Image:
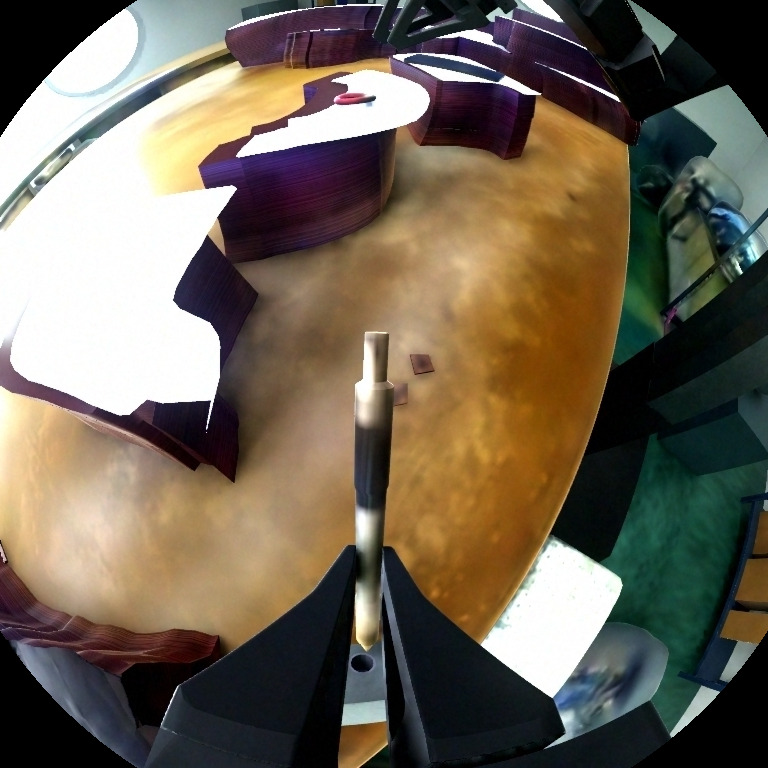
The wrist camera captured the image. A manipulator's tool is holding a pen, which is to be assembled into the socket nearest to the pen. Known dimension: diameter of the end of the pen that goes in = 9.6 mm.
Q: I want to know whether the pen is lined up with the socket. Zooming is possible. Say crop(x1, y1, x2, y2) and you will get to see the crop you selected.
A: crop(310, 600, 410, 700)
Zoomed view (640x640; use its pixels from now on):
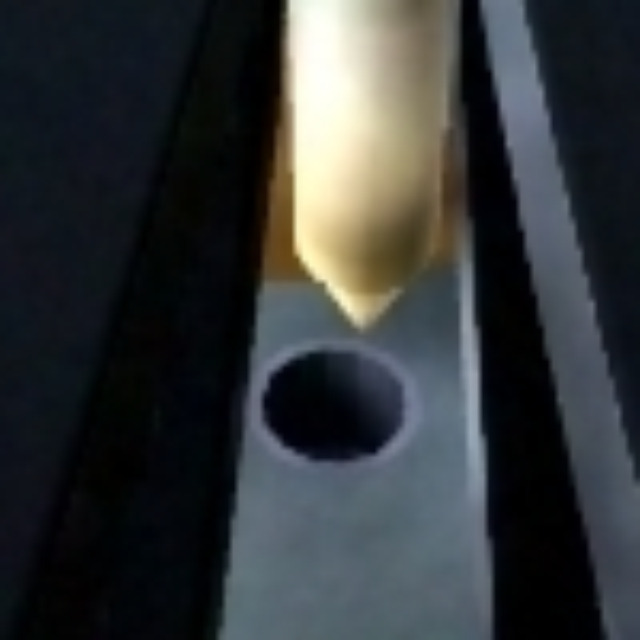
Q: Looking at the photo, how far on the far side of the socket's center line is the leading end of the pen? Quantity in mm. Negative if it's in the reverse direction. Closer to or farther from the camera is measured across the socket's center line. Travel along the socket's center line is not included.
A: 6
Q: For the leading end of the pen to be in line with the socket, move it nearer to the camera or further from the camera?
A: Nearer
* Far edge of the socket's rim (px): x=333, y=348
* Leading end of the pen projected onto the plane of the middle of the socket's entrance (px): x=363, y=338
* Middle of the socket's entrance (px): x=334, y=404
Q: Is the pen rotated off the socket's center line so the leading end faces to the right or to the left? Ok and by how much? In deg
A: Left, 1 deg
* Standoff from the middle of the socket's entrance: 3 mm
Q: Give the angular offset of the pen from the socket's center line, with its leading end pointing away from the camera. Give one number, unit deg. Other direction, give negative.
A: 0
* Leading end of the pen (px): x=363, y=323
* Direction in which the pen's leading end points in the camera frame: [-0.04, 0.97, 0.22]
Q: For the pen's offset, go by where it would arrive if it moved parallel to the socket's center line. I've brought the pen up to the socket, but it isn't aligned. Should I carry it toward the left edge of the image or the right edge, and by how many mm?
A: The left edge, 2 mm
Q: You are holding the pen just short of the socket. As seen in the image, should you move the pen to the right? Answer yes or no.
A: No
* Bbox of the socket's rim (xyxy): [262, 348, 406, 462]
